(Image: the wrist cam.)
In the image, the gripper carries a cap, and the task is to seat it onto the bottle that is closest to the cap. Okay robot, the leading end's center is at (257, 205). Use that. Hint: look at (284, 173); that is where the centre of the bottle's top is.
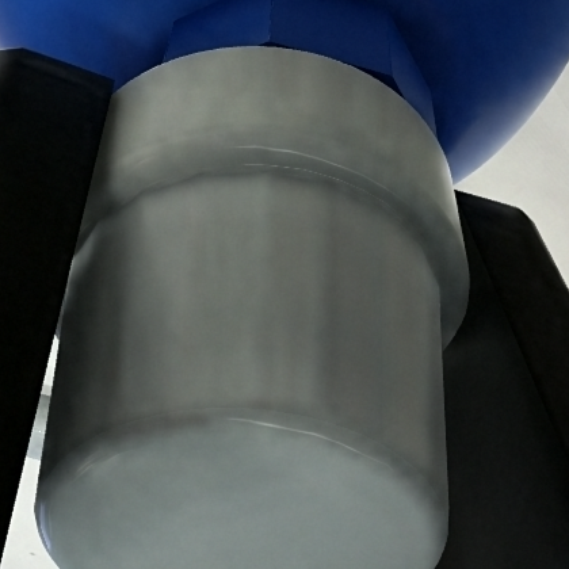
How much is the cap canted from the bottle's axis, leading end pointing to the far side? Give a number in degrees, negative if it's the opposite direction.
0

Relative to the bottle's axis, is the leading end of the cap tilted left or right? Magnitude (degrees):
0°

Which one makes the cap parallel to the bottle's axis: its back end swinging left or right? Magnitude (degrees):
0°

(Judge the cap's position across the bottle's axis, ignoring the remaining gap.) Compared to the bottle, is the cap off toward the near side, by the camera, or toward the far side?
Toward the far side, 2.1 mm.

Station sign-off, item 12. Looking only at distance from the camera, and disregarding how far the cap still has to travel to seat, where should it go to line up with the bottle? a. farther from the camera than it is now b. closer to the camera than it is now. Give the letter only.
b
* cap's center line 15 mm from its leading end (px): (245, 393)
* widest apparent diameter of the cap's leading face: 386 px
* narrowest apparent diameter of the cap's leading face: 292 px
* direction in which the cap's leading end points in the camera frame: [0.05, -0.60, 0.80]
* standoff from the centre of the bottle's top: 0.9 mm
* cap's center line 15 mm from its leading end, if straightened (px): (244, 394)
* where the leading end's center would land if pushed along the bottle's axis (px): (258, 197)
